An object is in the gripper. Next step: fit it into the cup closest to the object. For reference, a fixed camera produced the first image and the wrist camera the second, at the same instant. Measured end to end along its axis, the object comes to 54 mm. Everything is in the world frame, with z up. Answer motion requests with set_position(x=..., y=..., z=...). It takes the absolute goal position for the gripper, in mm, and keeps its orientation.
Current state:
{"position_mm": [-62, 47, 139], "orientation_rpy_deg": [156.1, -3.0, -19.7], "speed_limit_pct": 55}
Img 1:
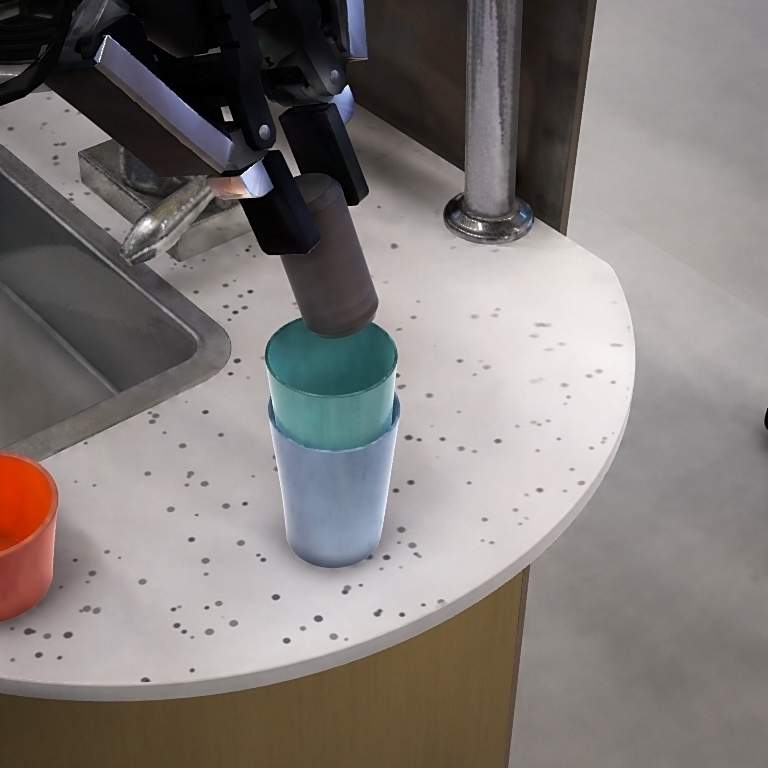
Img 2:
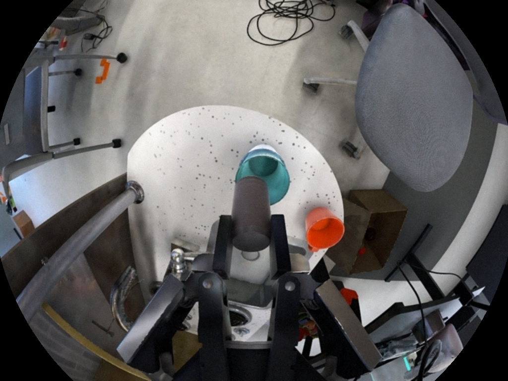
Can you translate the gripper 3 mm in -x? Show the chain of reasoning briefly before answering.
Now at [-62, 47, 139]
Move by [-3, 0, 0]
x: -62 - 3 = -65
y: 47 + 0 = 47
z: 139 + 0 = 139
=> set_position(x=-65, y=47, z=139)
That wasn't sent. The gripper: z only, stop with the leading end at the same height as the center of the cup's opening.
set_position(x=-62, y=47, z=129)
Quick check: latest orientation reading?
[156.1, -3.0, -19.7]
